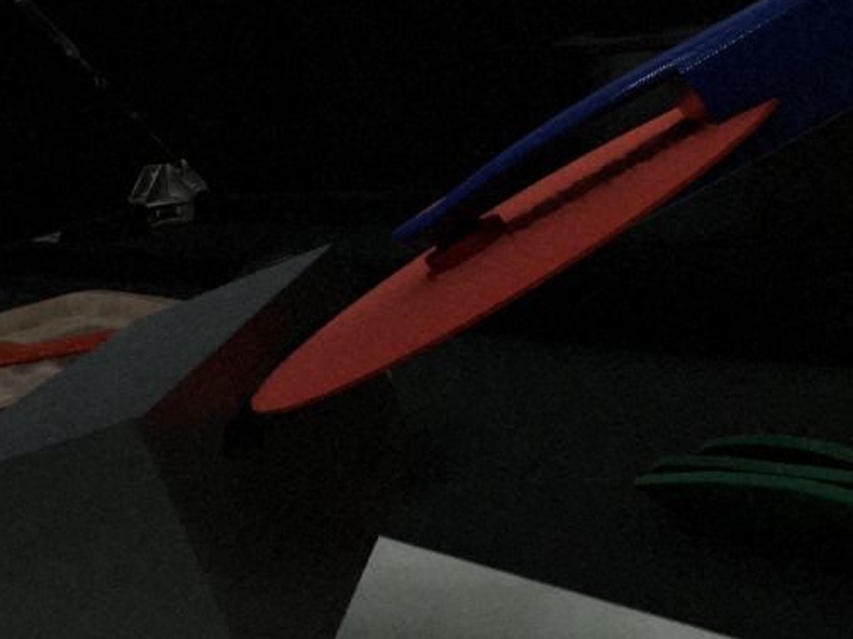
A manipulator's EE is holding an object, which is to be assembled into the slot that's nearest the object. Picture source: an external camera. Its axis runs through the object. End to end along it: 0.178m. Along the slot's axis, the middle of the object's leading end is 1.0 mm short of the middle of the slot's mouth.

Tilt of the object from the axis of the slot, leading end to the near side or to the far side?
near side
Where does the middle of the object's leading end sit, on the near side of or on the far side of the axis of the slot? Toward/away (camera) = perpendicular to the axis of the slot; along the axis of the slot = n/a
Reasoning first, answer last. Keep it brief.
Leading end at (254, 397), slot at (292, 373)
Gap along the axis ≈ 1.0 mm
Pushed straight in, it lands at (247, 399)
Its miss has a component of 51.2 px to the near side
Scale that way ≈ 2.73 px/mm
Offset = 51.2 / 2.73 = 18.8 mm
Final answer: near side
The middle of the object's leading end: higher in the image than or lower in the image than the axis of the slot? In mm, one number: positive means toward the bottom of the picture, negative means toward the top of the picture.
1.7
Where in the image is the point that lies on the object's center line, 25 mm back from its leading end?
(433, 287)
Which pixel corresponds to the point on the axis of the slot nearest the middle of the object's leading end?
(298, 371)
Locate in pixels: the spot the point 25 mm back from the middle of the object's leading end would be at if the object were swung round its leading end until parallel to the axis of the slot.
(453, 336)
